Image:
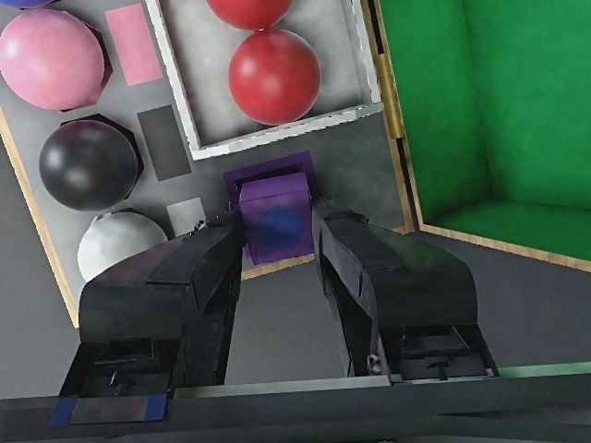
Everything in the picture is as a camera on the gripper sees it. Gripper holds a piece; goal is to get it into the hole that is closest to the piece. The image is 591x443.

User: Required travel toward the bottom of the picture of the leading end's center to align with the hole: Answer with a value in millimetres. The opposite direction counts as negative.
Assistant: 0.1

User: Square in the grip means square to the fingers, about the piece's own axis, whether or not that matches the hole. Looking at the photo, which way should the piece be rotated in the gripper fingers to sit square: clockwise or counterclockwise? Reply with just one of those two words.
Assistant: clockwise

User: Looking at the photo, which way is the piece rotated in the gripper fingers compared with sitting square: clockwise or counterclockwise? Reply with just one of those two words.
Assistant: counterclockwise

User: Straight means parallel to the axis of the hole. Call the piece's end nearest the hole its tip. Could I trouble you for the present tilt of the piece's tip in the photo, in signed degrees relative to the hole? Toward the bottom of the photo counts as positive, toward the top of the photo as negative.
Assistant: -8°

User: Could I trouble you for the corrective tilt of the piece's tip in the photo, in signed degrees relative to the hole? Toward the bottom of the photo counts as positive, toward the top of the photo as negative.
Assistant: +8°

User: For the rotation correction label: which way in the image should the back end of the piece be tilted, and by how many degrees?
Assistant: Right, 5°

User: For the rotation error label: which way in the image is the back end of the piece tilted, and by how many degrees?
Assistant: Left, 5°

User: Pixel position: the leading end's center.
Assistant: [279, 206]

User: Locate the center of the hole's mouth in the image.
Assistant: [277, 204]

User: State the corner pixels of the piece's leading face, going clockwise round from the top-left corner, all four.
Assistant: [242, 182], [304, 170], [315, 229], [255, 240]

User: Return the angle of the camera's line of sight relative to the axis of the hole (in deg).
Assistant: 11°

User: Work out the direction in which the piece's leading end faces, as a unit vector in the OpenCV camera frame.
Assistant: [-0.04, -0.34, 0.94]

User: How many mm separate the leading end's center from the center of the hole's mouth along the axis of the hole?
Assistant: Hard to tell from nearly end-on: probably 1 to 21 mm. A look from the side would settle it.

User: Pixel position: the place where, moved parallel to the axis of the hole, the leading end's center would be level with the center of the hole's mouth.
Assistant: [277, 204]

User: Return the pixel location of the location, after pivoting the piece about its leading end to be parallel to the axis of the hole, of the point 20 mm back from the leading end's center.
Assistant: [286, 217]

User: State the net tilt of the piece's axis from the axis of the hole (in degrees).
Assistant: 10°
